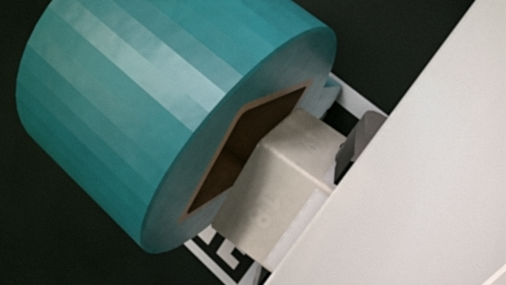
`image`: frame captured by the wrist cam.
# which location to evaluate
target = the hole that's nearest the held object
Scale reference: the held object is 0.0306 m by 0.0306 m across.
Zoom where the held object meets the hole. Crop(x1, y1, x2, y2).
crop(90, 35, 340, 285)
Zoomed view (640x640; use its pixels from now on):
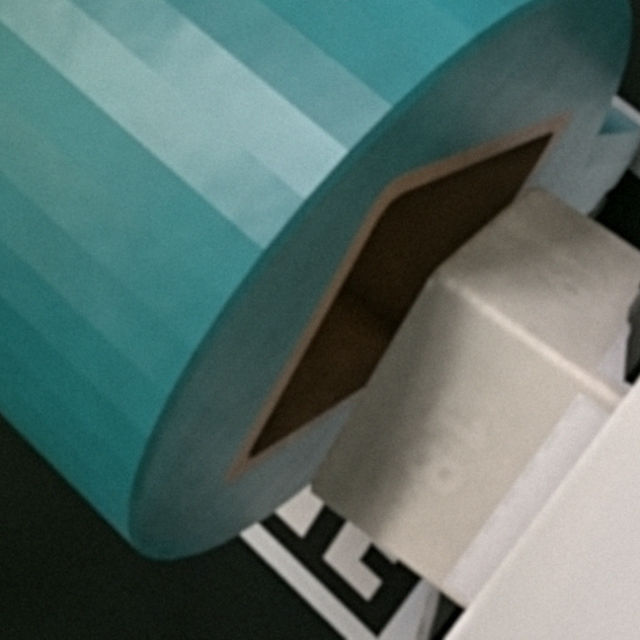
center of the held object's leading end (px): [424, 328]
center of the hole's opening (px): [406, 289]
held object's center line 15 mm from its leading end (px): [541, 411]
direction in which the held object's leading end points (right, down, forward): [-0.81, -0.57, 0.15]
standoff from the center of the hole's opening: 4 mm
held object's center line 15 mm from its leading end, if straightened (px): [532, 421]
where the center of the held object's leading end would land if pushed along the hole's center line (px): [400, 308]
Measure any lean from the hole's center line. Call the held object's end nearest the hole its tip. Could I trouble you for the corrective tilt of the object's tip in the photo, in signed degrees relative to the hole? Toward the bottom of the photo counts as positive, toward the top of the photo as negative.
-5.0°
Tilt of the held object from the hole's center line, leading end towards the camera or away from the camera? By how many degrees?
towards, 6.3°
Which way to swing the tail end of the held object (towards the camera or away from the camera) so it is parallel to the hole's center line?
towards
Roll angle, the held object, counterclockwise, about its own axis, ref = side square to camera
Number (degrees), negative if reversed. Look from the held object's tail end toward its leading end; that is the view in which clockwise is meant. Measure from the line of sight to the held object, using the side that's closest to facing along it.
32.0
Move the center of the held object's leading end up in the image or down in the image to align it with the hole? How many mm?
up, 2 mm
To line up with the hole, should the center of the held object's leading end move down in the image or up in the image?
up
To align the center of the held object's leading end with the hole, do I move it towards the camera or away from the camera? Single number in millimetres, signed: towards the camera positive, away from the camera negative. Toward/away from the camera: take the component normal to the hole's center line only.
3
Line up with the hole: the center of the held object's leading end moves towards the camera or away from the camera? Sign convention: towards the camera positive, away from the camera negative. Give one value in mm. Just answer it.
3
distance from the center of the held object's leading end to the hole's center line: 3 mm
